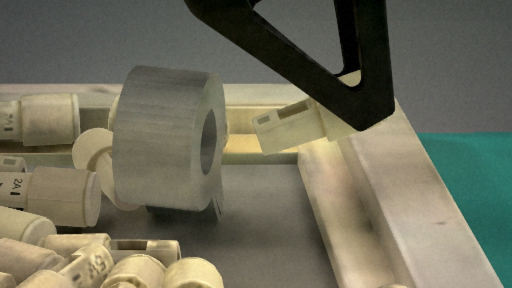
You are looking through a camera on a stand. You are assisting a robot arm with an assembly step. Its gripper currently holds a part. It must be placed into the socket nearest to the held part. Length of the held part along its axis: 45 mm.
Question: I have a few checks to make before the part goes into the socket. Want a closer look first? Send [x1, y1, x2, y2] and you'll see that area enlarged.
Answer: [130, 40, 360, 270]
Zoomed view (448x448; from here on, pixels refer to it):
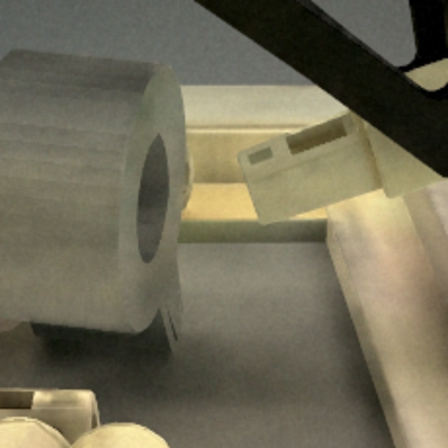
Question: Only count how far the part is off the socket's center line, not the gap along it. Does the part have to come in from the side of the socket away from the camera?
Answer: Yes
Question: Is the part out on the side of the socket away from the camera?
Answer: Yes
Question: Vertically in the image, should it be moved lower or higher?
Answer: Lower
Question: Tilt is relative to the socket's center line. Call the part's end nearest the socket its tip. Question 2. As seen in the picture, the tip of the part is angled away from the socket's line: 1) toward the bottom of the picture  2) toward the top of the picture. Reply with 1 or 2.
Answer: 1
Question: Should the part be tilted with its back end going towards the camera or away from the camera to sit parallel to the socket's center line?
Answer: towards
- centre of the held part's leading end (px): [248, 189]
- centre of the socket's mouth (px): [153, 198]
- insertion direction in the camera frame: [-0.97, -0.10, 0.20]
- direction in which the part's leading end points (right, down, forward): [-0.94, 0.33, 0.00]
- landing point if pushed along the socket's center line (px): [170, 181]
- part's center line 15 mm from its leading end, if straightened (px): [331, 198]
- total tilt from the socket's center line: 28°
